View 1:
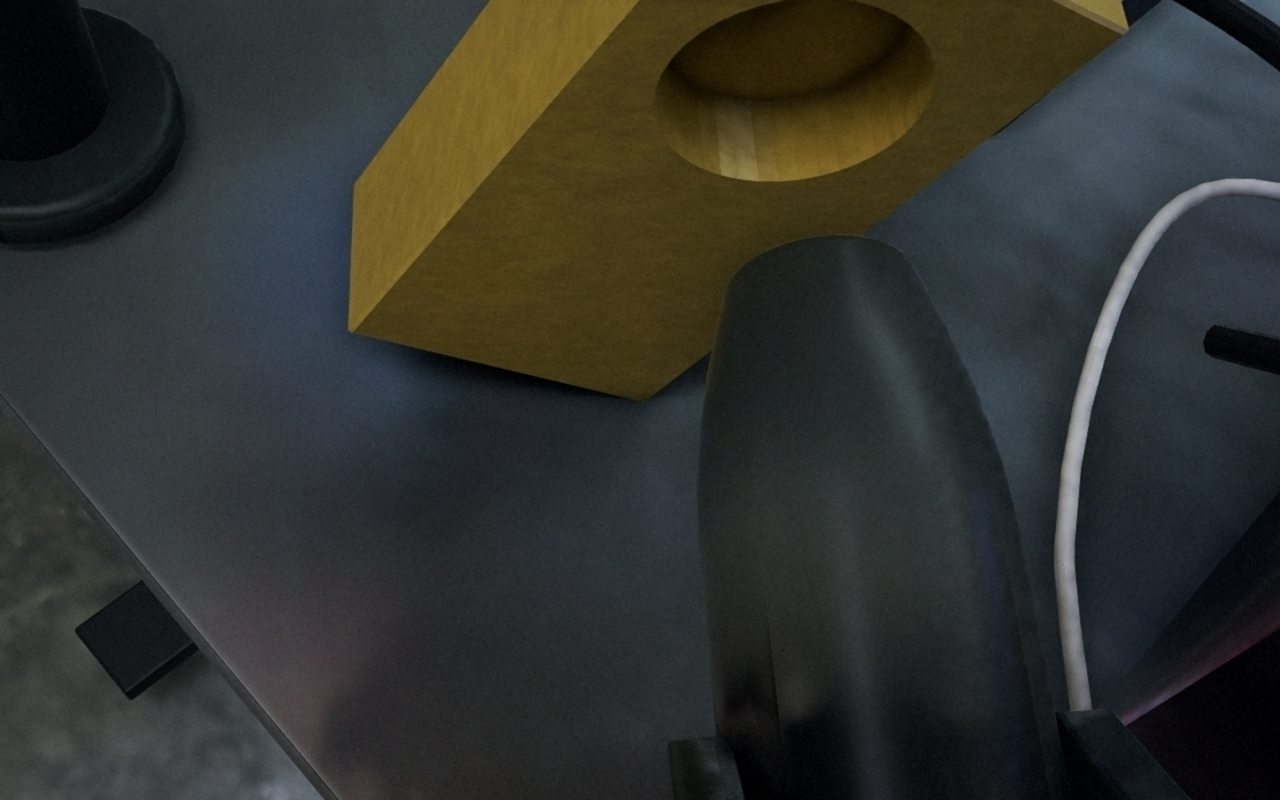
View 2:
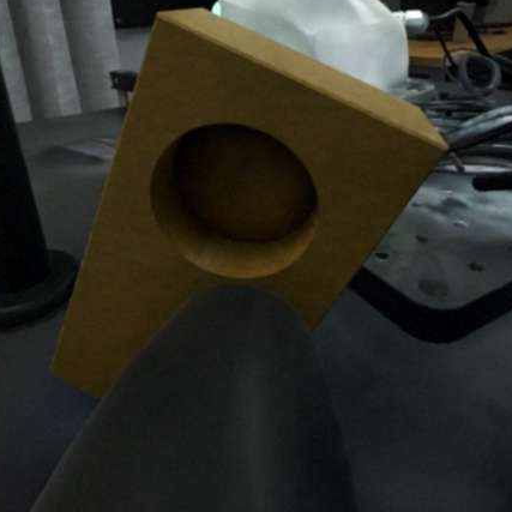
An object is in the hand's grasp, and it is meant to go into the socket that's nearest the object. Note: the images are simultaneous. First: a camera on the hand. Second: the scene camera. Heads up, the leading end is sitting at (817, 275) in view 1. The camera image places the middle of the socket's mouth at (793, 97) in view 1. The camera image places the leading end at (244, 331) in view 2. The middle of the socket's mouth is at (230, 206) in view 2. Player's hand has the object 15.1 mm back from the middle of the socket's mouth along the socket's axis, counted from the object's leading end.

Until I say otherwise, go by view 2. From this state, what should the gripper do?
Tilt the object's rear end 3 deg left and 3 deg to the near side, pivoting on its leading end. Shift the object 11 mm left and 15 mm to the near side. Then guide it straight in.

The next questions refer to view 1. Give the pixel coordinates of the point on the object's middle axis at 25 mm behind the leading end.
(842, 449)

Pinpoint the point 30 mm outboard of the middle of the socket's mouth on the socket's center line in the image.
(821, 301)

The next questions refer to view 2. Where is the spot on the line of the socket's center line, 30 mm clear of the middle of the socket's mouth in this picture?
(180, 304)

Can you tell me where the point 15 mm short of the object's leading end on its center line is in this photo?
(228, 408)

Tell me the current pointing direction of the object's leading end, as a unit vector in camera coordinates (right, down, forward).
[0.23, -0.43, 0.87]

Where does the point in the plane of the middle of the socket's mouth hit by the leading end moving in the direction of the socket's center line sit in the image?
(258, 281)

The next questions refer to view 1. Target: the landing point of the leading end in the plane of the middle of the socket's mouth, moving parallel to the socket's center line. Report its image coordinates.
(804, 183)
